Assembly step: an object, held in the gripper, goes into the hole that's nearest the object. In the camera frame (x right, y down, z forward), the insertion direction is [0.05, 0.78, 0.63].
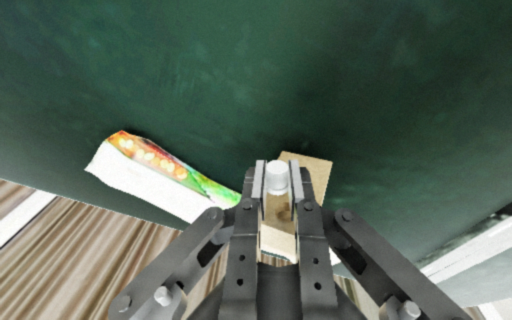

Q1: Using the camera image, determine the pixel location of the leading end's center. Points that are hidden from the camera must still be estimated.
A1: (276, 186)
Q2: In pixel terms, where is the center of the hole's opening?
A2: (287, 211)
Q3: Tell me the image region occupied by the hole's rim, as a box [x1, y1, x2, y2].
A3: [274, 202, 299, 222]
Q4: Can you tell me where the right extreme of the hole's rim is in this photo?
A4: (299, 212)
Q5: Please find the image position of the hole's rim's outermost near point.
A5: (286, 222)
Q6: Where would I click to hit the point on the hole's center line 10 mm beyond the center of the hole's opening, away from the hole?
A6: (287, 203)
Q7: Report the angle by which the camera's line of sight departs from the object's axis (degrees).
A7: 44.5
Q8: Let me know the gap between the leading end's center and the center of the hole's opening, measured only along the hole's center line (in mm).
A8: 26.6
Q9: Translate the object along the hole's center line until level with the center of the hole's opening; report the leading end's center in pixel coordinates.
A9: (276, 208)
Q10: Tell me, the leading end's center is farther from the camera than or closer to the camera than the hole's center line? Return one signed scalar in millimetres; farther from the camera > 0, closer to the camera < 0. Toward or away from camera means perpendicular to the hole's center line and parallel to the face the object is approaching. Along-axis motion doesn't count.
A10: 2.2
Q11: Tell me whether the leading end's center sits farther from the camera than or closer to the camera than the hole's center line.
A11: farther
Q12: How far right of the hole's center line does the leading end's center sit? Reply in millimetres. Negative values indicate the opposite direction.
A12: -8.6
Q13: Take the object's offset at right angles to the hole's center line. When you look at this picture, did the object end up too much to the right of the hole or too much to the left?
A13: left
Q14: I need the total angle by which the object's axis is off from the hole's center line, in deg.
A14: 0.8
